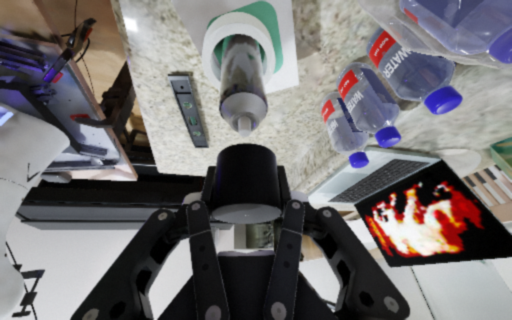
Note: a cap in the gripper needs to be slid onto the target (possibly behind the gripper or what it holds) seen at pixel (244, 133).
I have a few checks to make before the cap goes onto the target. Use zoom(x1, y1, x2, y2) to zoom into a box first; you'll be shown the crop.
zoom(190, 120, 300, 230)
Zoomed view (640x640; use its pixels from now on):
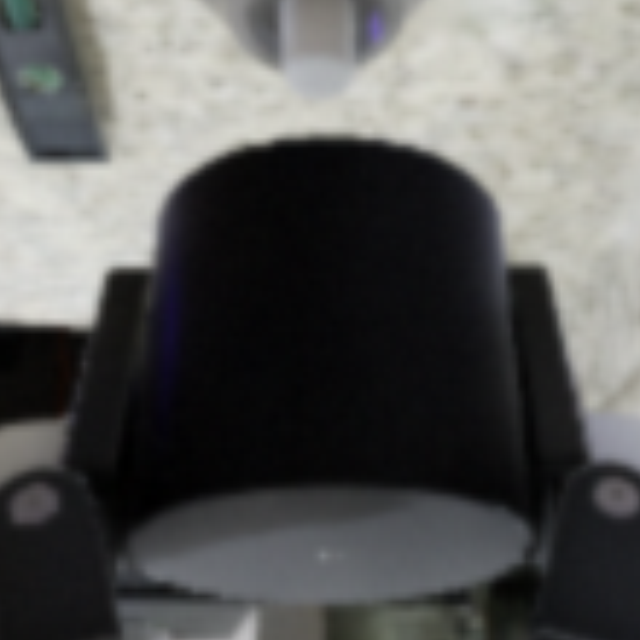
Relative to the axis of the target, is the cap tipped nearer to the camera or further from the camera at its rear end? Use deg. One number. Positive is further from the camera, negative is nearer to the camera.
0
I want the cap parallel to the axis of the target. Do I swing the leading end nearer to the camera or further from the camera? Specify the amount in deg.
0 degrees
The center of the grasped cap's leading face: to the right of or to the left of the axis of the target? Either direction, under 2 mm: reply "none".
none
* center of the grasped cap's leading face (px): [330, 239]
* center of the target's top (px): [319, 79]
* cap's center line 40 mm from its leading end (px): [332, 500]
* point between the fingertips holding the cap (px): [330, 302]
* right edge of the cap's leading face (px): [501, 237]
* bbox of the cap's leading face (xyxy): [157, 133, 501, 321]
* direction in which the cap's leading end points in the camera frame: [-0.03, -0.84, 0.54]
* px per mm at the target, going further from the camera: 4.1
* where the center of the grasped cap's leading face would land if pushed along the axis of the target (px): [323, 86]
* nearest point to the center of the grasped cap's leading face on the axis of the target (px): [325, 233]
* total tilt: 2 degrees
